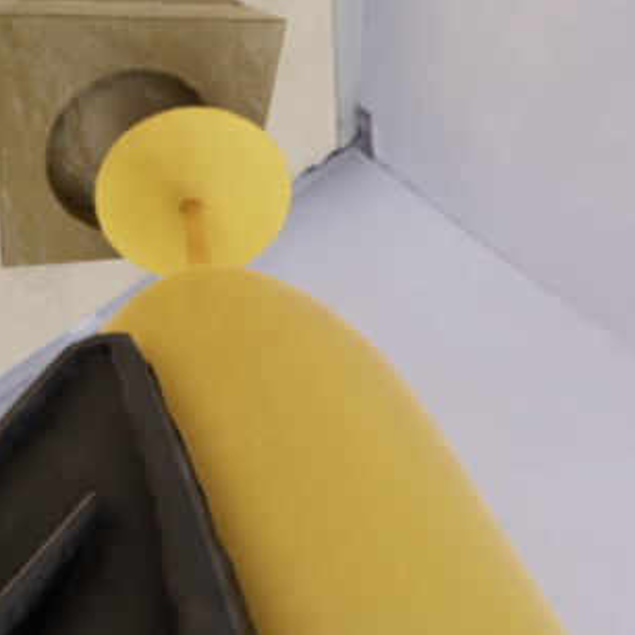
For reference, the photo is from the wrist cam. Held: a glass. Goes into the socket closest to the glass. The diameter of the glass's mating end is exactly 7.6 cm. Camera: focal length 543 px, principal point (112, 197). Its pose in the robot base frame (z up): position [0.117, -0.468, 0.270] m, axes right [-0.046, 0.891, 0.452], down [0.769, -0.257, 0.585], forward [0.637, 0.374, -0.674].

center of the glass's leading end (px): (190, 198)
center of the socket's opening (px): (133, 156)
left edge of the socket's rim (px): (45, 164)
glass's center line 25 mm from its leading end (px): (195, 232)
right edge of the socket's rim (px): (216, 149)
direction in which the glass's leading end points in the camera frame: [0.06, -0.48, 0.88]
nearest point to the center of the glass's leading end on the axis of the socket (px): (158, 196)
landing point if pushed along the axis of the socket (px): (162, 159)
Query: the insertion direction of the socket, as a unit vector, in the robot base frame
[0.20, 0.25, -0.95]
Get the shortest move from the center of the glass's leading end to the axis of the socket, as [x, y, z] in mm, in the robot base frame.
[-2.3, -13.0, -4.0]
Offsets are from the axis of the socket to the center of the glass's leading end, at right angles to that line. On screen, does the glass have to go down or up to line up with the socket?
Up
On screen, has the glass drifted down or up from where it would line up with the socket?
Down
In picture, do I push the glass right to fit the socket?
No
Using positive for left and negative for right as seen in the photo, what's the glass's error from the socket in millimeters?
-13.6 mm
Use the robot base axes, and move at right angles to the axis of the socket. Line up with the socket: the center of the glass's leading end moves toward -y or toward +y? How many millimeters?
-y, 13.0 mm
